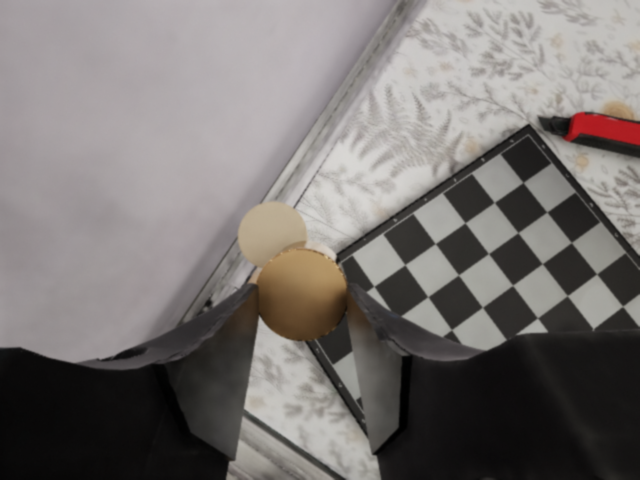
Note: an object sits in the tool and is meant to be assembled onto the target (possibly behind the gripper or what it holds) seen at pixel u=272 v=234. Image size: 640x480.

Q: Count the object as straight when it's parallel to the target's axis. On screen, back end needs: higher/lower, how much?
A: Higher, 14°
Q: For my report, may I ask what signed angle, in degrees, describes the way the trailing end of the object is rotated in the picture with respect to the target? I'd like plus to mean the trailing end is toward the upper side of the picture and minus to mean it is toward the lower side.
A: -14°
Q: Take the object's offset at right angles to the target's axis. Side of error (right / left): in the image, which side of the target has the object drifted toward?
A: Right
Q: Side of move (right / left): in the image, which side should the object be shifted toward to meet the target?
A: Left
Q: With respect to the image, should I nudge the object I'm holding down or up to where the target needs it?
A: up
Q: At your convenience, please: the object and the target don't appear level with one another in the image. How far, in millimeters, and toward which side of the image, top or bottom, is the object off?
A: Toward the bottom, 27.2 mm
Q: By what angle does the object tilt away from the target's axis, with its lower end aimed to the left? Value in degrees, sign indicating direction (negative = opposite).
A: -1
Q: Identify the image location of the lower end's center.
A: (306, 278)
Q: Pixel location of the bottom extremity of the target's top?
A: (271, 269)
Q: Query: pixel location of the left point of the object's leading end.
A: (269, 278)
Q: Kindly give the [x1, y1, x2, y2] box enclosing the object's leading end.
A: [269, 240, 344, 315]
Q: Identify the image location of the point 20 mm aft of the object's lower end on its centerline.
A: (304, 286)
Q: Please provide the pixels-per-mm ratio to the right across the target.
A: 1.6
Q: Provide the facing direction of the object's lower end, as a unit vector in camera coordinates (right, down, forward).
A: [0.02, -0.09, 1.00]
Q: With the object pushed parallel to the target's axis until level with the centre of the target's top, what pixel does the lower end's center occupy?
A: (307, 279)
